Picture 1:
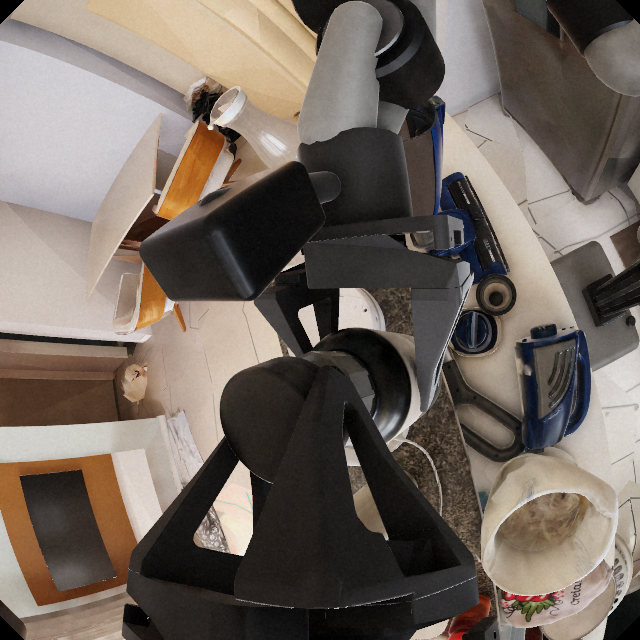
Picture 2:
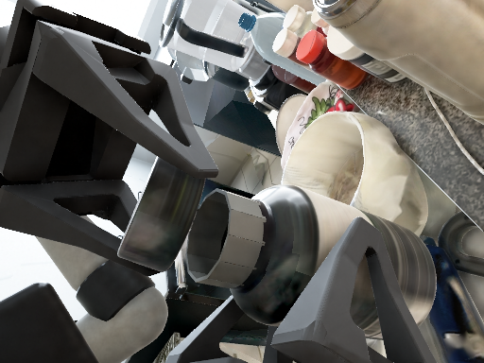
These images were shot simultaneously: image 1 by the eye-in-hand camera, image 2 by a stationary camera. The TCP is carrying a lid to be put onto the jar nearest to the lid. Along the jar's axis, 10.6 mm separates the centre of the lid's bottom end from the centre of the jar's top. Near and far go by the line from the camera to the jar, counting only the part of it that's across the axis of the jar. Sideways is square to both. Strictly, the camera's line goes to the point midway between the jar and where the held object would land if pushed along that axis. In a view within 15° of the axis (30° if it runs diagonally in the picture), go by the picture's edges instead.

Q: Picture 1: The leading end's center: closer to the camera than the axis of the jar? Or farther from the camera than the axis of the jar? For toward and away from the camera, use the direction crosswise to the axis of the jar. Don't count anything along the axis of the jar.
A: farther
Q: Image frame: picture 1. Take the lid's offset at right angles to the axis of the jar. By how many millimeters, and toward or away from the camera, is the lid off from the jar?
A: 1.9 mm away from the camera.
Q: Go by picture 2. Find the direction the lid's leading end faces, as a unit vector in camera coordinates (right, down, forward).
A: [0.89, 0.38, 0.24]
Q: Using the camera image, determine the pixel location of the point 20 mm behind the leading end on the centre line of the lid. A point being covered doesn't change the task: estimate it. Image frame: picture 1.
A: x=267, y=432
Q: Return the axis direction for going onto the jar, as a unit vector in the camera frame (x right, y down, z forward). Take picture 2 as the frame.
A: [0.85, 0.28, 0.45]
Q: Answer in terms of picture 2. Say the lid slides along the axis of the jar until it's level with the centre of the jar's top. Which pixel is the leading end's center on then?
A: x=206, y=225
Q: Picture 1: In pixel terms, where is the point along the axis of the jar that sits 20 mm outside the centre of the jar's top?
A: x=282, y=406
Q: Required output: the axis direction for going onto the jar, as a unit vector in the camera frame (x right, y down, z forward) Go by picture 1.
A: [0.55, 0.09, 0.83]
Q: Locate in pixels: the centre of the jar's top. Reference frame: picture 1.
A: x=313, y=399
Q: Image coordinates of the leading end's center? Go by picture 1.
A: x=296, y=412
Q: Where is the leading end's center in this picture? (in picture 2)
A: x=184, y=219
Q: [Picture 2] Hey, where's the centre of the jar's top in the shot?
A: x=205, y=233
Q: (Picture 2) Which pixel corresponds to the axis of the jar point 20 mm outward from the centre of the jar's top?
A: x=162, y=223
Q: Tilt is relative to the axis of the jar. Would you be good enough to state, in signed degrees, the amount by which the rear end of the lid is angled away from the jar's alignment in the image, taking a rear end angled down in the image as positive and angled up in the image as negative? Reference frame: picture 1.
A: +13°
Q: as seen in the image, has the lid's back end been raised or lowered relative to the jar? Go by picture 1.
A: it's been lowered.
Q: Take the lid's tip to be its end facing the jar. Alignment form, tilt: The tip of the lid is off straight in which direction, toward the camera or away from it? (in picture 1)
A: The tip is off straight by 3° away from the camera.
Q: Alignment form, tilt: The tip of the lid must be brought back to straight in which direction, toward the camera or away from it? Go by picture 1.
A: The tip must be brought back 3° toward the camera.
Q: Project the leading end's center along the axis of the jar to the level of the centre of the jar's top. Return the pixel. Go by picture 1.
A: x=312, y=408
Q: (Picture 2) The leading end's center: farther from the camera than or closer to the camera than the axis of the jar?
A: farther
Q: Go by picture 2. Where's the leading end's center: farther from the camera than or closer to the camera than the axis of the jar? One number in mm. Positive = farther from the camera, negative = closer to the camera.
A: 1.4
